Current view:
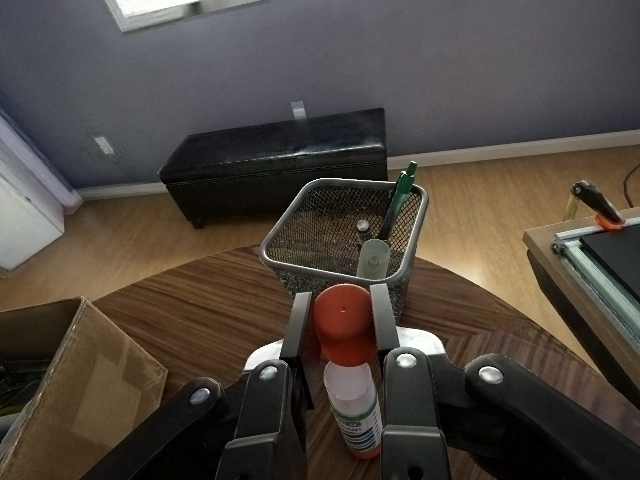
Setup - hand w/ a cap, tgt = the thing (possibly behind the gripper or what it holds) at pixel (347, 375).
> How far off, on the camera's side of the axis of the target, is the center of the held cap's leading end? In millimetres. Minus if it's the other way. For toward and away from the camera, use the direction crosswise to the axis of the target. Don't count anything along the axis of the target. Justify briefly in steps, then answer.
Leading end at (350, 337), target at (347, 375)
Gap along the axis ≈ 29.8 mm
Pushed straight on, it lands at (357, 368)
Its miss has a component of 3.9 px farther from the camera
Scale that way ≈ 2.02 px/mm
Offset = 3.9 / 2.02 = 1.9 mm
=> -1.9
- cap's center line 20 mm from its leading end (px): (343, 311)
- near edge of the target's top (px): (353, 399)
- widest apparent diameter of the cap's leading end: 61 px
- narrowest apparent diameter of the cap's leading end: 56 px
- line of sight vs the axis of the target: 25°
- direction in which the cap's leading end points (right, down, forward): [0.19, 0.70, 0.69]
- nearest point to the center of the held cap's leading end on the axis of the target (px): (338, 344)
